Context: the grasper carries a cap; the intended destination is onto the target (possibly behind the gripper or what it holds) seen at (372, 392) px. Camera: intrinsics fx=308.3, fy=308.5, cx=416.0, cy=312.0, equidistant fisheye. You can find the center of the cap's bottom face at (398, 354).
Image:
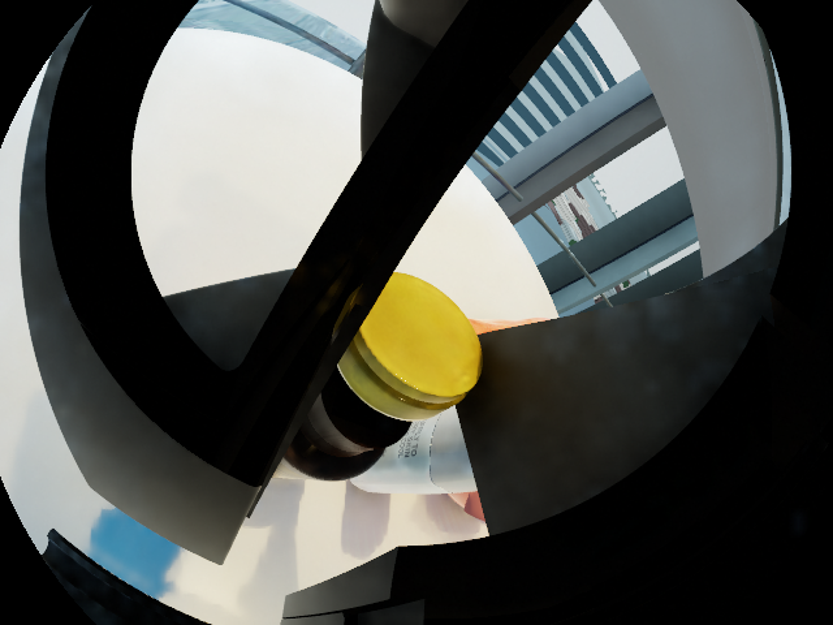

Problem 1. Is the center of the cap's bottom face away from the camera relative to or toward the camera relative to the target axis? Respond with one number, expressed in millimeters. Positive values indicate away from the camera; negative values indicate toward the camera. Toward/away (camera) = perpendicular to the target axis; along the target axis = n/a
9.1

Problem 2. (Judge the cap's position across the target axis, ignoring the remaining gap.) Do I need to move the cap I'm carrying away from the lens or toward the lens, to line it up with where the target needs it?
I need to move it toward the lens.

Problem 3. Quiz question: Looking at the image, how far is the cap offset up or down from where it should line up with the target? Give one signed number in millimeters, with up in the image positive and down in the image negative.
+6.1 mm

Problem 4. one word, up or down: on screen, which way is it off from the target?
up

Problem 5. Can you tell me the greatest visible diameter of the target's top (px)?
112 px

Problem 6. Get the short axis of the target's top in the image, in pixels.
90 px

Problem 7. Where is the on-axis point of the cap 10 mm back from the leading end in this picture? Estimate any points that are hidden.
(417, 335)

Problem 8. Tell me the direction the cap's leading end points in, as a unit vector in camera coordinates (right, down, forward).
[-0.53, 0.60, 0.60]

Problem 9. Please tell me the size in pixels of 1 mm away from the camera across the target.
2.8

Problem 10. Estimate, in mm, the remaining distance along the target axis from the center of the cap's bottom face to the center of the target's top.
7.3 mm

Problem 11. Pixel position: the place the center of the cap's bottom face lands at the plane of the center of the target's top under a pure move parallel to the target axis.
(384, 363)
